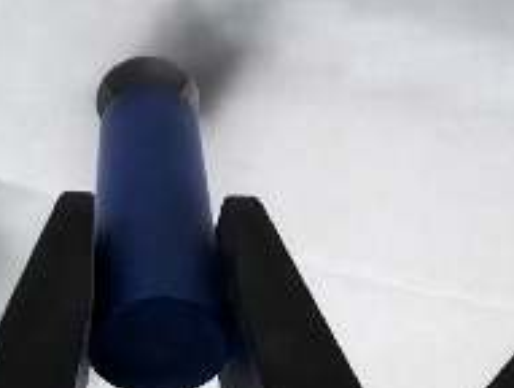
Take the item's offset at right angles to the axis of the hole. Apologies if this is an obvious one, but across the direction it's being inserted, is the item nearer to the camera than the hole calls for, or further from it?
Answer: further
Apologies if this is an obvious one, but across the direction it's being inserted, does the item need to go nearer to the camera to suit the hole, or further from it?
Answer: nearer
